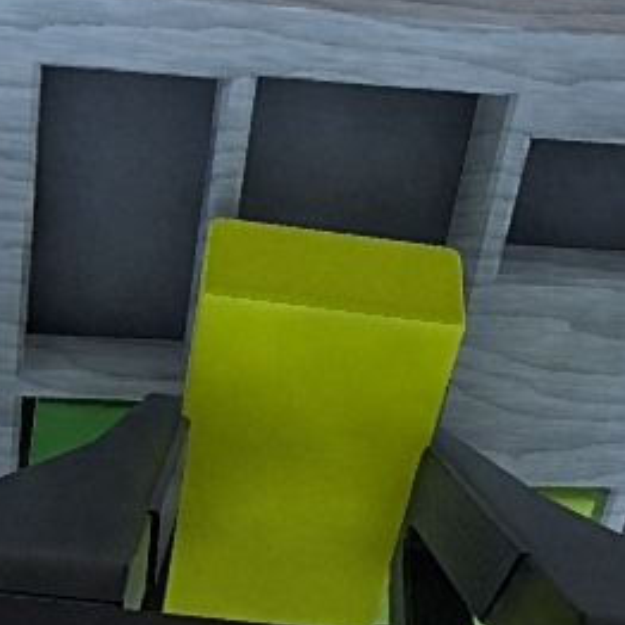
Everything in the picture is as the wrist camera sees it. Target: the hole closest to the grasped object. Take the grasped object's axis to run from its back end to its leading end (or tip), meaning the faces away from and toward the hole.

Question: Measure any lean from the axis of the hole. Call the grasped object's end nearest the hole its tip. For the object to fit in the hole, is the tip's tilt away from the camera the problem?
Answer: No
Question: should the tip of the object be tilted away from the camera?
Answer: yes
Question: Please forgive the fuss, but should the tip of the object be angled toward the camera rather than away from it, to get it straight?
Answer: No
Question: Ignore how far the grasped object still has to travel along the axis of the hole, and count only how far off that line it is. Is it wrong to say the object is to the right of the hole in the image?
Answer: Yes
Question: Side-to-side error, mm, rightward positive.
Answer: -8.4 mm
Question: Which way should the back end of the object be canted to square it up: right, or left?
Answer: It should be canted right.
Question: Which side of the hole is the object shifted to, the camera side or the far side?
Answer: The far side, 5.1 mm.
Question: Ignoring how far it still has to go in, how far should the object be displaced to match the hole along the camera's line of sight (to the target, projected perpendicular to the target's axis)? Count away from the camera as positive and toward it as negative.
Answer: -5.1 mm
